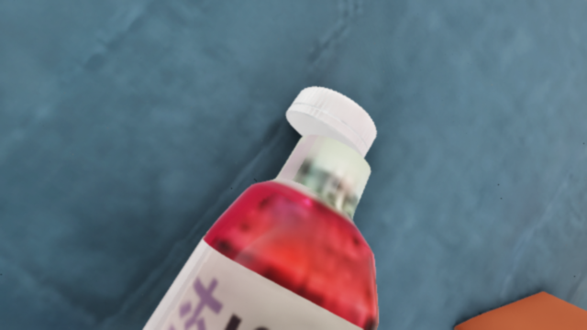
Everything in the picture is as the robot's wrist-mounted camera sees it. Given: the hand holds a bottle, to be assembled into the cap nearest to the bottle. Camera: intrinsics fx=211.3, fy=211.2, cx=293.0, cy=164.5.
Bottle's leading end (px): (333, 158)
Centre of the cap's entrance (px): (322, 137)
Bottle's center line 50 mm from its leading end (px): (275, 269)
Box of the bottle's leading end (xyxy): [299, 134, 370, 178]
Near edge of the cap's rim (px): (328, 125)
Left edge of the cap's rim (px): (289, 117)
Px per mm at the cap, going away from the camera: 0.6
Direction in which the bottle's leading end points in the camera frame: [0.48, -0.83, 0.27]
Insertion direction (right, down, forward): [0.55, -0.83, 0.09]
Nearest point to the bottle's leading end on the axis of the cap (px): (316, 147)
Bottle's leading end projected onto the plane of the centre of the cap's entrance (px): (339, 147)
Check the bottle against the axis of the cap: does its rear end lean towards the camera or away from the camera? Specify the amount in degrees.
Towards, 10°
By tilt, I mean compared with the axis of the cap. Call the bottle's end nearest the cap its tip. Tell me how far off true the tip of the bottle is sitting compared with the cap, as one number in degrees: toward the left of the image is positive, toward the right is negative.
4°
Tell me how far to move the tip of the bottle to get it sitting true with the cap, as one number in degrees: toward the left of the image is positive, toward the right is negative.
-4°
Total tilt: 11°
